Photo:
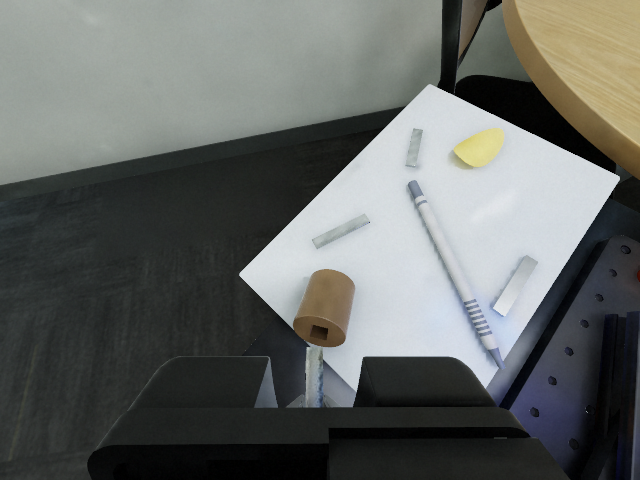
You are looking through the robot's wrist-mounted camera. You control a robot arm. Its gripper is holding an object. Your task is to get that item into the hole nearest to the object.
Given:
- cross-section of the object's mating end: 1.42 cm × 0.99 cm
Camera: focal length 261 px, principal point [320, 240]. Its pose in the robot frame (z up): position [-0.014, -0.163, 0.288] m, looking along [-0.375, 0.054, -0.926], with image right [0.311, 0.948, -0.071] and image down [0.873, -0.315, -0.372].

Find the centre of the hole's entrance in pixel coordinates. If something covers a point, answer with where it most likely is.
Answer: [318, 332]
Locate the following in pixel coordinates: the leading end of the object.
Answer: [314, 351]
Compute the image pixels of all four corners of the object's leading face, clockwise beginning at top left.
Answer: [306, 346], [322, 346], [321, 356], [306, 355]
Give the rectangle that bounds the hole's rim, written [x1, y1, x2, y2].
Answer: [309, 323, 328, 340]
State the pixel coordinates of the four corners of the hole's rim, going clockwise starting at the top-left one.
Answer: [310, 323], [328, 328], [326, 340], [309, 336]
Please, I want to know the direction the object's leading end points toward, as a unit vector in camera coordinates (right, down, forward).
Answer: [-0.01, -0.70, 0.71]
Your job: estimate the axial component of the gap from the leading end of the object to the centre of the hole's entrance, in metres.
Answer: 0.0145 m
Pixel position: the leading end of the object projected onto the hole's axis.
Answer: [312, 353]
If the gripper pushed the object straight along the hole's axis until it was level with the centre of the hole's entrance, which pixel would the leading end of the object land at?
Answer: [319, 330]
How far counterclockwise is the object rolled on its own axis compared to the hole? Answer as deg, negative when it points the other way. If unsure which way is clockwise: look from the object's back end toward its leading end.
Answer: 0
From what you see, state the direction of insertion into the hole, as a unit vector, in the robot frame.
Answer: [-0.75, 0.48, -0.46]
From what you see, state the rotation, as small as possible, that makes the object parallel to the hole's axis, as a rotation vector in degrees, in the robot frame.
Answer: [4, -6, -13]
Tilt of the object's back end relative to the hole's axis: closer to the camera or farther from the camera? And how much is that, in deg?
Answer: farther, 2°
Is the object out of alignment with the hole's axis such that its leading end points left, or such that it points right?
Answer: left
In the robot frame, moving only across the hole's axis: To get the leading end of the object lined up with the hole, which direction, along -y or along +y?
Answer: -y
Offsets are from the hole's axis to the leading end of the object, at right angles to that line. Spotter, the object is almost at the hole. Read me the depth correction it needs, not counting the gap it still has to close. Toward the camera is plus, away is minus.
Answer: -2.6 mm
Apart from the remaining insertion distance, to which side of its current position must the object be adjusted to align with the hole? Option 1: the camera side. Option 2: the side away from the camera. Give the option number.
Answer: 2
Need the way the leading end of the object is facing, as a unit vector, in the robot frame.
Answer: [-0.88, 0.25, -0.40]
